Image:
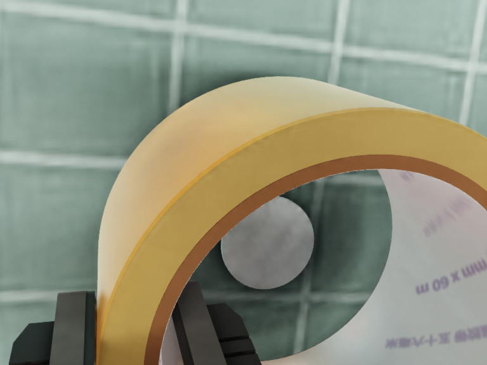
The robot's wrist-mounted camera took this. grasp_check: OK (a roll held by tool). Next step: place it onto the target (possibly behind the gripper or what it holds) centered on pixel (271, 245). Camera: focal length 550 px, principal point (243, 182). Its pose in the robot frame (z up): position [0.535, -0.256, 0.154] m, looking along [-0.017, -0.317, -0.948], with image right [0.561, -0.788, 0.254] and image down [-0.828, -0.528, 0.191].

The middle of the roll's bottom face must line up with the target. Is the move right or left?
Right
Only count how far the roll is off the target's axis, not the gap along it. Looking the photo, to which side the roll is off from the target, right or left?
Left
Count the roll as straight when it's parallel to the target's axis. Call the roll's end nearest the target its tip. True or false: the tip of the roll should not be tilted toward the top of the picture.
True
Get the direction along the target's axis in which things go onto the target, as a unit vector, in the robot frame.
[0.00, 0.00, -1.00]
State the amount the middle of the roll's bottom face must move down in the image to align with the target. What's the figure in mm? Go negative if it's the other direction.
2.2
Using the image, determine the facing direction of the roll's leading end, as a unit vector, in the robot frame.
[0.08, 0.04, -1.00]
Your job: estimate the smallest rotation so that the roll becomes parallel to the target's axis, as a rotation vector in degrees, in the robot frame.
[-2, 5, 0]
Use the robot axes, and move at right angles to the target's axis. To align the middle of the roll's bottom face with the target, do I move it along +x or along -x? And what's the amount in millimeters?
0.6 mm -x
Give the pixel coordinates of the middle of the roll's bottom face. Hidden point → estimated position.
(272, 246)
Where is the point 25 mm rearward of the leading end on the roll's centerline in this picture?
(302, 286)
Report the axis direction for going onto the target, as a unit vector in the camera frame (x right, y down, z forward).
[-0.25, -0.19, 0.95]
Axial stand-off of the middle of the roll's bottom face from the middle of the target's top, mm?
7.1 mm
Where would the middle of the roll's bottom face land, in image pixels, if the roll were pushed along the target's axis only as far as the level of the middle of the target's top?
(264, 239)
